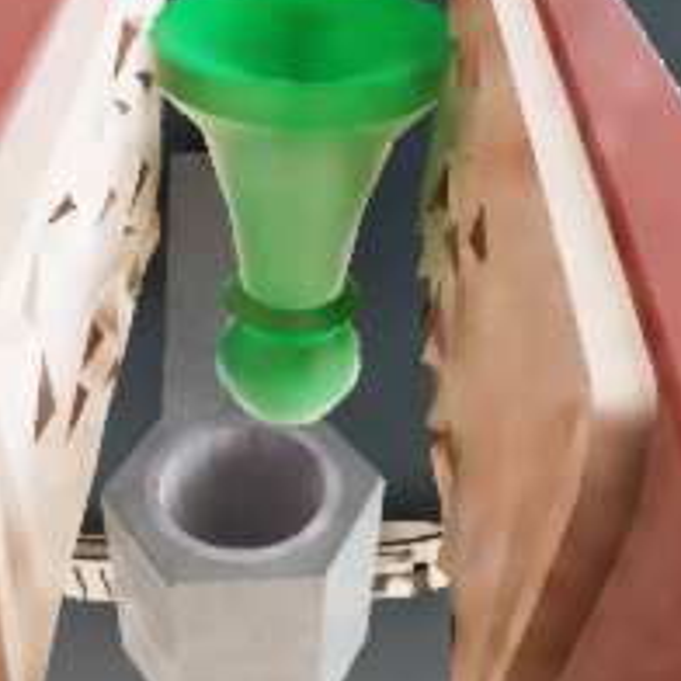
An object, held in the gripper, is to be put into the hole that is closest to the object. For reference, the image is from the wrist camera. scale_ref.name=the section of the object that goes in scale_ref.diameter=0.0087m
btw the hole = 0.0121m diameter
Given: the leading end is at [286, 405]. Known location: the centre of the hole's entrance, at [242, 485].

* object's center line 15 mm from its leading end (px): [295, 207]
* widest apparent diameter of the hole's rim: 168 px
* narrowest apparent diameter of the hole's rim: 124 px
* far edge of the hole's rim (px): [244, 425]
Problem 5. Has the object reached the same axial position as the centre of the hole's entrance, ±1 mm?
no
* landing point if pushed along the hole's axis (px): [283, 519]
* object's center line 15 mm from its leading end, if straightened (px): [288, 226]
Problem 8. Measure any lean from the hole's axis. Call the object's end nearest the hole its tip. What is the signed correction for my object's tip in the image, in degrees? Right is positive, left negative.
2°
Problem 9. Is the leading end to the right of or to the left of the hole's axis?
right
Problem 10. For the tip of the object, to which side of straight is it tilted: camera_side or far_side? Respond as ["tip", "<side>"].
["tip", "camera_side"]
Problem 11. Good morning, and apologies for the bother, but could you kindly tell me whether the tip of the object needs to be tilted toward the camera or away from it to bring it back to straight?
Away
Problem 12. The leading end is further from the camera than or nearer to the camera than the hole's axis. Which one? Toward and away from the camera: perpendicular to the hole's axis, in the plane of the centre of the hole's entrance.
nearer
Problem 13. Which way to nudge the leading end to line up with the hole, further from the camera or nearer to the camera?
further
